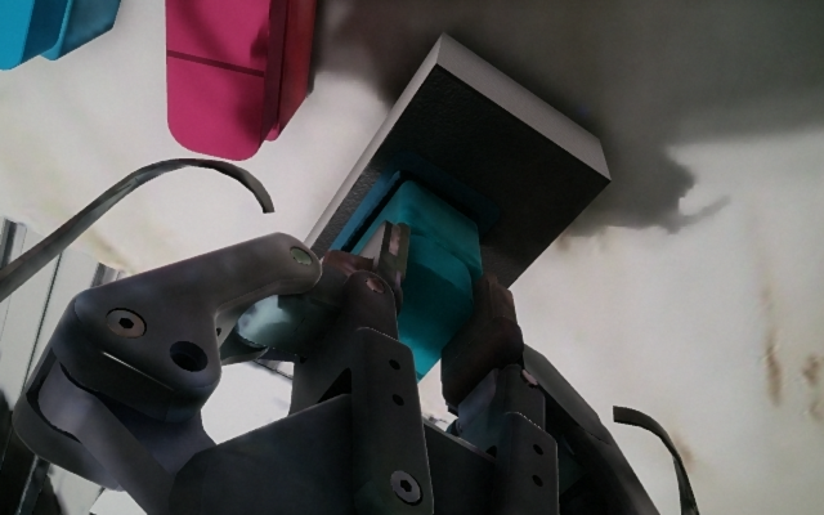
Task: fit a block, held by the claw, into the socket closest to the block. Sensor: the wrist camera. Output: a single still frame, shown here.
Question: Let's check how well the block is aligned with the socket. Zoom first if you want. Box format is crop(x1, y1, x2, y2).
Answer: crop(240, 110, 550, 420)
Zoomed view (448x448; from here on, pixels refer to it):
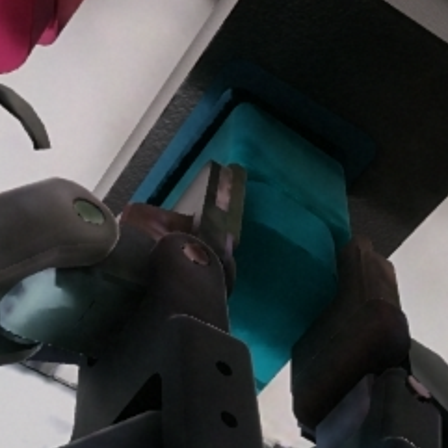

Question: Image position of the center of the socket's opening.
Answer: [222, 212]

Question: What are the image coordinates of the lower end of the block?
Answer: [221, 228]

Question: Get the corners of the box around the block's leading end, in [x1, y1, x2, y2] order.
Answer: [101, 95, 350, 345]

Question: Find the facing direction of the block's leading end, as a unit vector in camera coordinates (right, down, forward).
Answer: [0.03, -0.43, 0.90]

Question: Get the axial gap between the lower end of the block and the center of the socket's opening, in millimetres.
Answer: 7

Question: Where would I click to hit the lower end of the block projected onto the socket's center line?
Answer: [218, 227]

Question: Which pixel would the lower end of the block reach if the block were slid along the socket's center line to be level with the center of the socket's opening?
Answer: [225, 213]

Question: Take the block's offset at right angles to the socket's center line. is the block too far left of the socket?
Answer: no

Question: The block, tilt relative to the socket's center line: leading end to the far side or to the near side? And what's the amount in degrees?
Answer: 10 degrees to the far side

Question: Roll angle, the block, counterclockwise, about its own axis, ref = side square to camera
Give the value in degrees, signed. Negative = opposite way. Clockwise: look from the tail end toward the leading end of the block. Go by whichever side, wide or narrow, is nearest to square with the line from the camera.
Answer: -29

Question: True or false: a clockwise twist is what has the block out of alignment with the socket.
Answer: True

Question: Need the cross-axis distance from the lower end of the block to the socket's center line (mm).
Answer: 1
